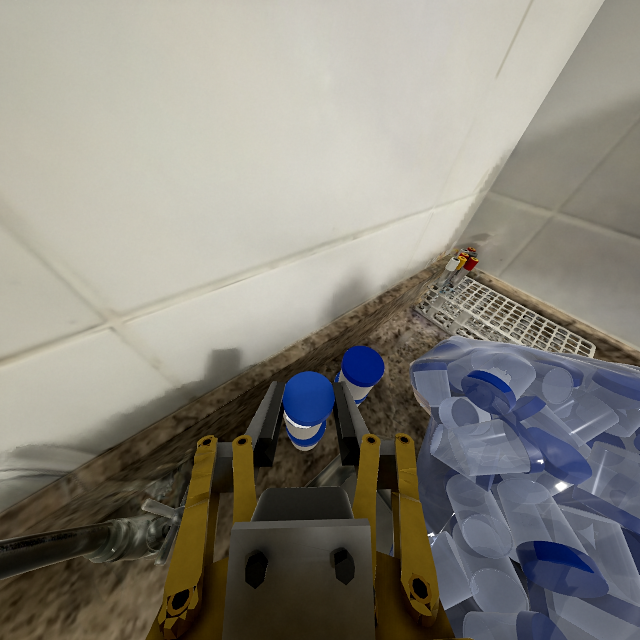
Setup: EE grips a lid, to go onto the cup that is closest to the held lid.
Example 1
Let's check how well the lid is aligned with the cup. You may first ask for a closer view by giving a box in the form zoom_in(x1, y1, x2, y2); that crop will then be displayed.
zoom_in(260, 360, 360, 460)
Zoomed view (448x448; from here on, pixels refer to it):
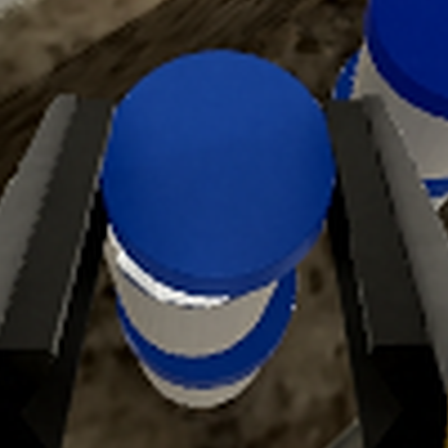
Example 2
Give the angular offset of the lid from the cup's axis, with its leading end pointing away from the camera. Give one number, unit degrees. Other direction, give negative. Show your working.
If it were straight, the lid would be seen about 20° from end-on
It's seen about 23° from end-on
Its upper end leans 23 - 20 = 3° farther from the camera, so its leading end points closer to the camera
So: -3
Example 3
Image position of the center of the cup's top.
(200, 194)
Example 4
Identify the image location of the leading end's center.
(218, 176)
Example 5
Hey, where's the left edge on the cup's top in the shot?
(104, 189)
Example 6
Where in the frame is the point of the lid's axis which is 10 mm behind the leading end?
(218, 154)
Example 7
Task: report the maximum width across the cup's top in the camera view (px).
194 px
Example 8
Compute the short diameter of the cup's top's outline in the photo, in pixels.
187 px
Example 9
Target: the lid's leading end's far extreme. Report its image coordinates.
(225, 73)
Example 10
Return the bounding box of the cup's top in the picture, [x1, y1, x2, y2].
[103, 105, 293, 297]
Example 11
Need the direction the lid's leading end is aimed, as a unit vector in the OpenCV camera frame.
[-0.05, 0.70, 0.72]
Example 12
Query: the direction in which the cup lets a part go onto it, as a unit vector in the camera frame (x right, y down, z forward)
[-0.07, 0.65, 0.75]
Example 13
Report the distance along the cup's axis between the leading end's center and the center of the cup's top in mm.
Hard to tell at this size: about 0 to 15 mm. A closer look would help.
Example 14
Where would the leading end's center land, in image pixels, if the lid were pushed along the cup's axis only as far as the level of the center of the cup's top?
(216, 192)
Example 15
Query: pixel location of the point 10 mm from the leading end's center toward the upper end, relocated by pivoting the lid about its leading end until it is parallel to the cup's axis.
(220, 157)
